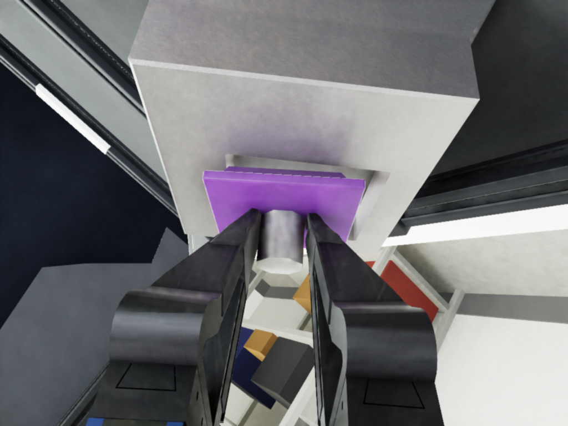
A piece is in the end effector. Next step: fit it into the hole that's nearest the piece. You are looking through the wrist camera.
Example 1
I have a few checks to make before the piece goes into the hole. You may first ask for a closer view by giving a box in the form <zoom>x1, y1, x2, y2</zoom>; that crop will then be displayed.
<zoom>110, 0, 460, 350</zoom>
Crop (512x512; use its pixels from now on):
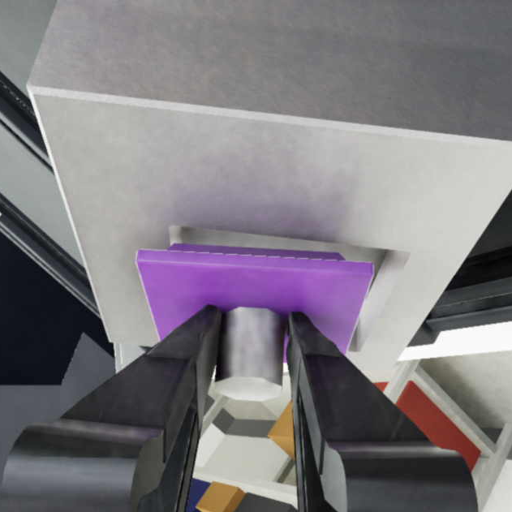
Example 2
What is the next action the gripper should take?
Roll the piece 3° clockwise, as seen from its tail end. Move the piece 0.0063 m right and 0.0078 m away from the camera. Then guide it straight in.
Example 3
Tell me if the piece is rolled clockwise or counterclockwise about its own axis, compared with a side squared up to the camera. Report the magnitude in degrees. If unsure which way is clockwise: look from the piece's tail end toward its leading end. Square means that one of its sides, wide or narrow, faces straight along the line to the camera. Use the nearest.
counterclockwise, 1°
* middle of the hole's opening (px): (278, 298)
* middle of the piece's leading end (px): (255, 288)
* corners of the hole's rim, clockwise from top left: (168, 224), (412, 252), (359, 352), (178, 332)
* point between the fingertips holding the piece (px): (252, 332)
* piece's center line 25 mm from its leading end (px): (249, 378)
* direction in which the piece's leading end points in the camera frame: [0.06, -0.89, 0.46]
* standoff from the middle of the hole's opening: 0.0021 m
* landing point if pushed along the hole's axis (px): (256, 281)
